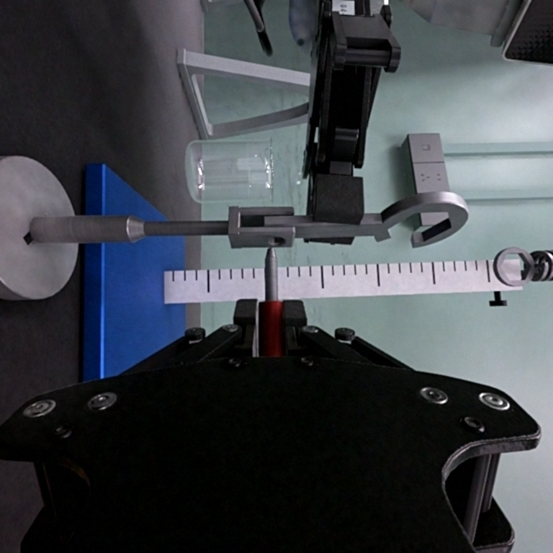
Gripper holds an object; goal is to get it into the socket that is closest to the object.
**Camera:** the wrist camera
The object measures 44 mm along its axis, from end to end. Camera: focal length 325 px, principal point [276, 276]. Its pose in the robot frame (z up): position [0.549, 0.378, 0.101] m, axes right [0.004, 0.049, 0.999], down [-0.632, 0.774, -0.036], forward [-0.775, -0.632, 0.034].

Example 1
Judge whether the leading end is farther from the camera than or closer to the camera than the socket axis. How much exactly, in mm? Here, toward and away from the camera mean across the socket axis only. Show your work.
Leading end at [270, 248], socket at [277, 241]
Gap along the axis ≈ 3.3 mm
Pushed straight in, it lands at [270, 241]
Its miss has a component of 0.1 px closer to the camera
Scale that way ≈ 1.26 px/mm
Offset = 0.1 / 1.26 = 0.1 mm
=> closer, 0.1 mm

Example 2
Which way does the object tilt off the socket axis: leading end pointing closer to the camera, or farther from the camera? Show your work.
If it were straight, the object would be seen about 61° from end-on
It's seen about 71° from end-on
Its back end leans 71 - 61 = 10° farther from the camera, so its leading end points closer to the camera
=> closer

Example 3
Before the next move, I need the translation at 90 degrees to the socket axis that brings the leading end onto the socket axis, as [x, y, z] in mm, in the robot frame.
[-0.1, 0.1, 2.5]

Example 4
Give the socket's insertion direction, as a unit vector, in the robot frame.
[0.27, -0.96, 0.03]

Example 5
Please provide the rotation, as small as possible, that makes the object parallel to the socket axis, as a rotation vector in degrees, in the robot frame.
[0, 0, -10]
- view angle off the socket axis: 60 degrees
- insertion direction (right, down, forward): [-0.02, -0.91, 0.40]
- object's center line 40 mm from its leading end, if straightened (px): [272, 350]
